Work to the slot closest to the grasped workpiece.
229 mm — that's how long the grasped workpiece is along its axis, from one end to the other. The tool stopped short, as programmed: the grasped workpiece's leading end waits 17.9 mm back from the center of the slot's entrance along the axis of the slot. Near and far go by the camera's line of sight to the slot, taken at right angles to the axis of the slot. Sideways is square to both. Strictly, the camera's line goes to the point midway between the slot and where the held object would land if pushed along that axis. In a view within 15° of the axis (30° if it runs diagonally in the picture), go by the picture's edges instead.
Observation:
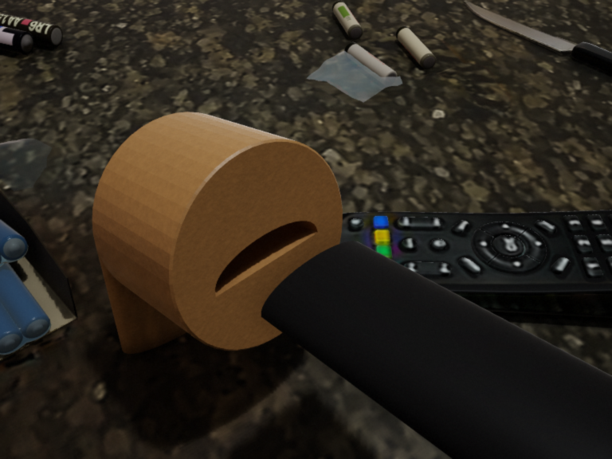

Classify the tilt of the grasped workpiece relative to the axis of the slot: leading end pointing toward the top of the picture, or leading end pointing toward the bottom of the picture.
Up

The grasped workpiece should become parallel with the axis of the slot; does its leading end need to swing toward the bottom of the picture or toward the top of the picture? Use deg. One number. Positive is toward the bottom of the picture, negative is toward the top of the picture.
4

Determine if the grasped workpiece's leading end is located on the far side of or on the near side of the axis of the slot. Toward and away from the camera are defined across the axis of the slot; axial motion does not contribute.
Far side

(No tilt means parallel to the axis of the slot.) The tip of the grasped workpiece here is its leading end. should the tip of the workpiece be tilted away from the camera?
yes

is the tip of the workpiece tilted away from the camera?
no
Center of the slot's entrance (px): x=266, y=249
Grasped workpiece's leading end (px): x=313, y=269
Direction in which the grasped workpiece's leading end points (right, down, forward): [-0.68, -0.37, 0.64]
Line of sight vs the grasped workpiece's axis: 53°
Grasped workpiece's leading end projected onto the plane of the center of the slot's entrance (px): x=271, y=248
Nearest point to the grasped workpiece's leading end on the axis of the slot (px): x=309, y=270
